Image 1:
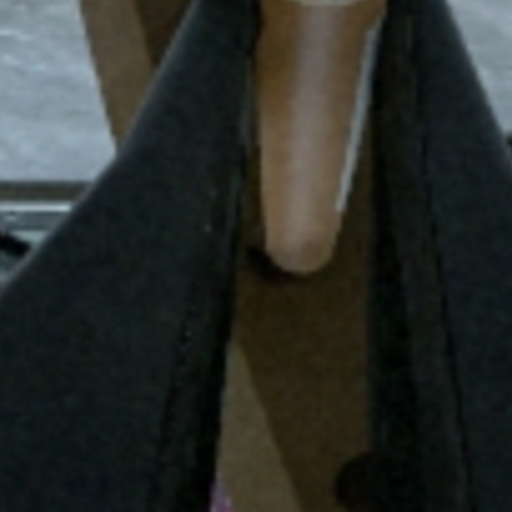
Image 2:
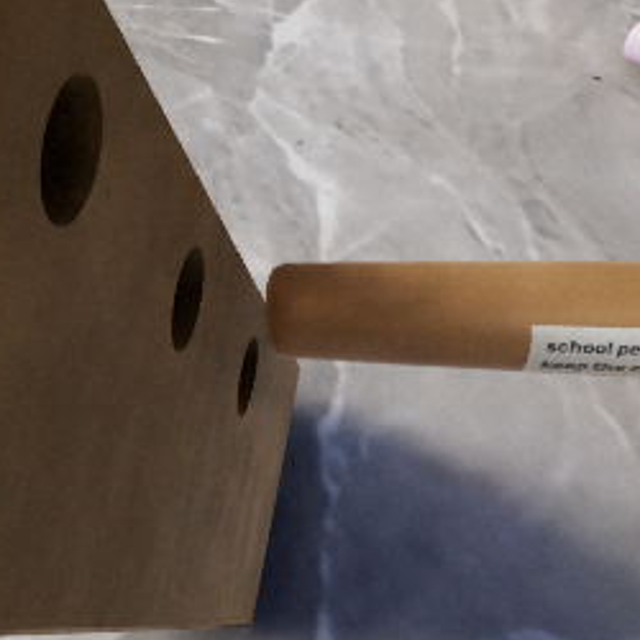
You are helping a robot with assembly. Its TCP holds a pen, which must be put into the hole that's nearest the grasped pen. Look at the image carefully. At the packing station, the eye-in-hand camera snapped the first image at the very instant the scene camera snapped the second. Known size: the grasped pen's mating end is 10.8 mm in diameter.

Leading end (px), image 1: (299, 247)
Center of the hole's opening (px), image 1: (281, 252)
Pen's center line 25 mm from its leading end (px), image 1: (305, 184)
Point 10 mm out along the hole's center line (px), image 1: (304, 241)
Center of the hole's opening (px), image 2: (188, 298)
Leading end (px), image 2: (268, 309)
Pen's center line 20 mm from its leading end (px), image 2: (466, 314)
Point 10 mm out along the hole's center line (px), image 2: (281, 318)
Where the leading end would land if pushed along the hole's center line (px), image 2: (188, 292)
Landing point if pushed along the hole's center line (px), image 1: (280, 257)
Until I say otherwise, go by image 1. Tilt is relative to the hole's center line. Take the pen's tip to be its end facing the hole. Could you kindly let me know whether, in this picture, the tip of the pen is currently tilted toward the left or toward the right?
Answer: The tip is tilted toward the right.
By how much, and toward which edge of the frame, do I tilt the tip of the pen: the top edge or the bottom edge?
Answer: 9° toward the top edge
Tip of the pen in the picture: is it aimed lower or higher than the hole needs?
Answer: lower
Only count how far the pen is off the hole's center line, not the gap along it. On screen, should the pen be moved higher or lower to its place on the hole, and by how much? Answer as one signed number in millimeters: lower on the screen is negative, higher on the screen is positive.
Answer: +0.8 mm
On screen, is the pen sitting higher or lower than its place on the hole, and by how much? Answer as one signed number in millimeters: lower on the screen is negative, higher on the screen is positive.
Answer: -0.8 mm
